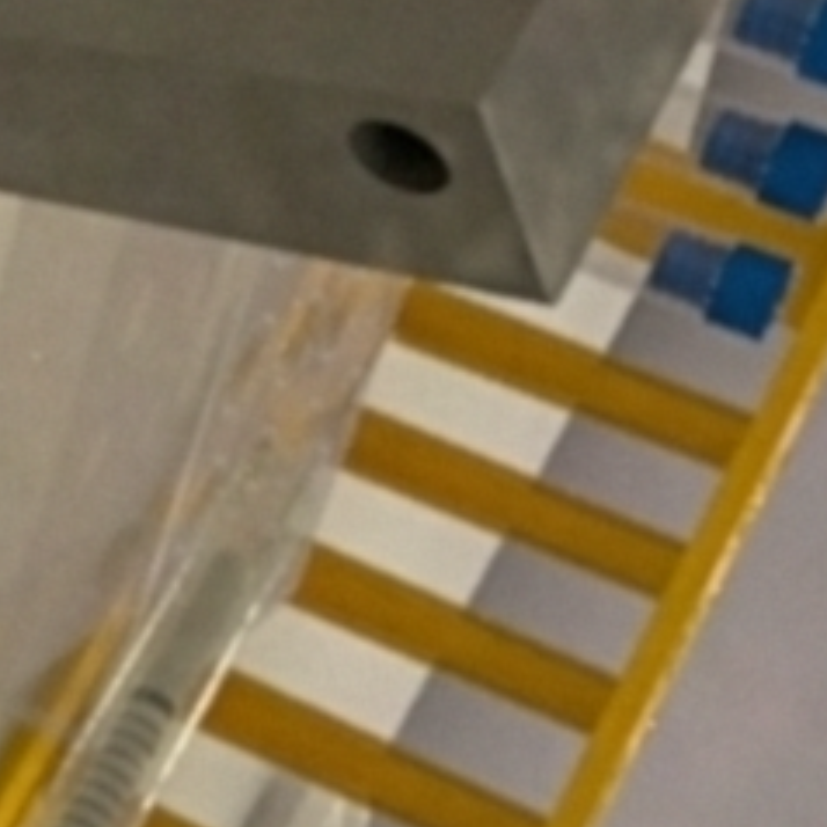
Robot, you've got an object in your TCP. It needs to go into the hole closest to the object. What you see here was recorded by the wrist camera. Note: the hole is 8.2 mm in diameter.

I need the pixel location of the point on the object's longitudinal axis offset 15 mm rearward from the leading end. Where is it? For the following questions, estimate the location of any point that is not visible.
(185, 649)
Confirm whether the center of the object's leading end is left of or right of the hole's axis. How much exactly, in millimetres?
3.9 mm right
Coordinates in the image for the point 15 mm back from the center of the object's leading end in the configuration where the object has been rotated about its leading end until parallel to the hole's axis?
(181, 658)
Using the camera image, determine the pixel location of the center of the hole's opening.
(398, 157)
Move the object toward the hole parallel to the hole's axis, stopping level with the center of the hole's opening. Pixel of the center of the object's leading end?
(471, 141)
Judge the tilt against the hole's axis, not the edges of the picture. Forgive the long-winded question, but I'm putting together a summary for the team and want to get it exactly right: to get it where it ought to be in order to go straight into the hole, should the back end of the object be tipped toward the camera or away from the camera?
Away
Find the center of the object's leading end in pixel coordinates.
(288, 468)
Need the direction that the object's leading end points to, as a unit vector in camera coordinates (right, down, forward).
[0.48, -0.79, 0.38]
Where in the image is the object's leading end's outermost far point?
(277, 485)
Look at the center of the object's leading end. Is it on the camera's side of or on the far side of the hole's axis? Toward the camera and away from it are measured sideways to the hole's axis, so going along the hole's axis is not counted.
Camera's side
